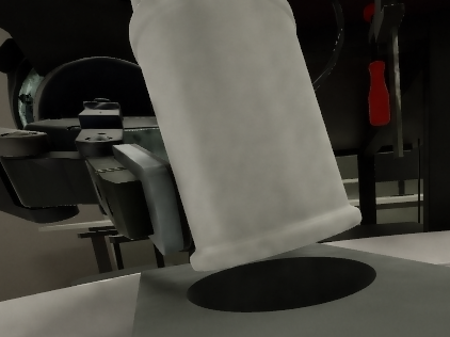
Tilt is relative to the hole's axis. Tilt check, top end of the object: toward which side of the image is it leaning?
Left

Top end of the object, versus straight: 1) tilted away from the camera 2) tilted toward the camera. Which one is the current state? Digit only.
1

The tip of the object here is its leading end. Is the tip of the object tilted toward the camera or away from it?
toward
